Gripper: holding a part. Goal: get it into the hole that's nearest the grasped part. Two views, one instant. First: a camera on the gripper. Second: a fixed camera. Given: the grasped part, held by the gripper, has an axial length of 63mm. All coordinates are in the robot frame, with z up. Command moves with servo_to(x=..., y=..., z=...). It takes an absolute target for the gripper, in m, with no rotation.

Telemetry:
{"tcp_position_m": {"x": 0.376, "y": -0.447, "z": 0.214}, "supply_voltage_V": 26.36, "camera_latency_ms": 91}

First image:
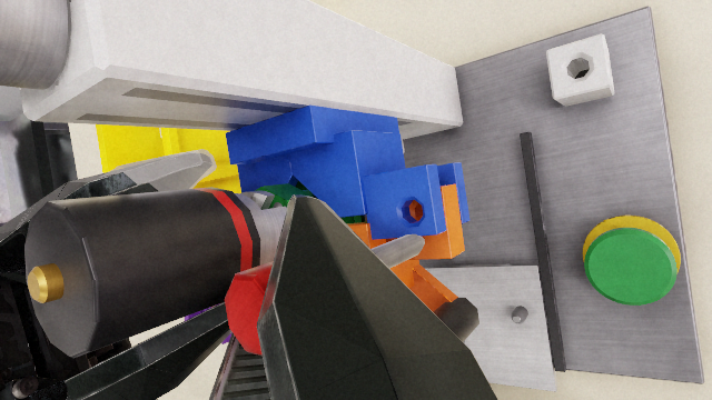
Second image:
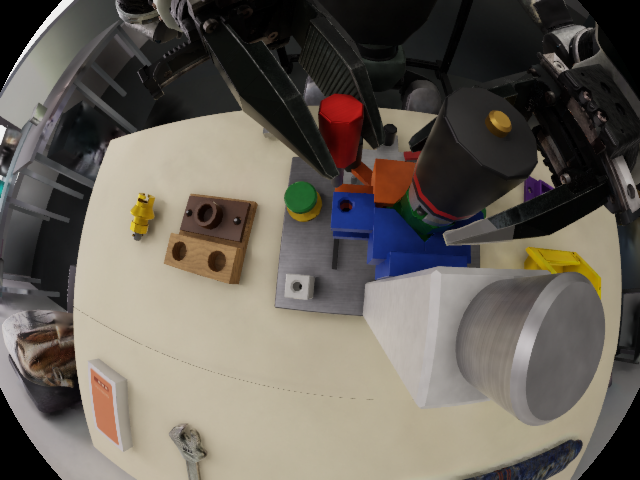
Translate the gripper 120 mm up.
servo_to(x=0.376, y=-0.447, z=0.334)

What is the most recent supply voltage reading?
26.36 V
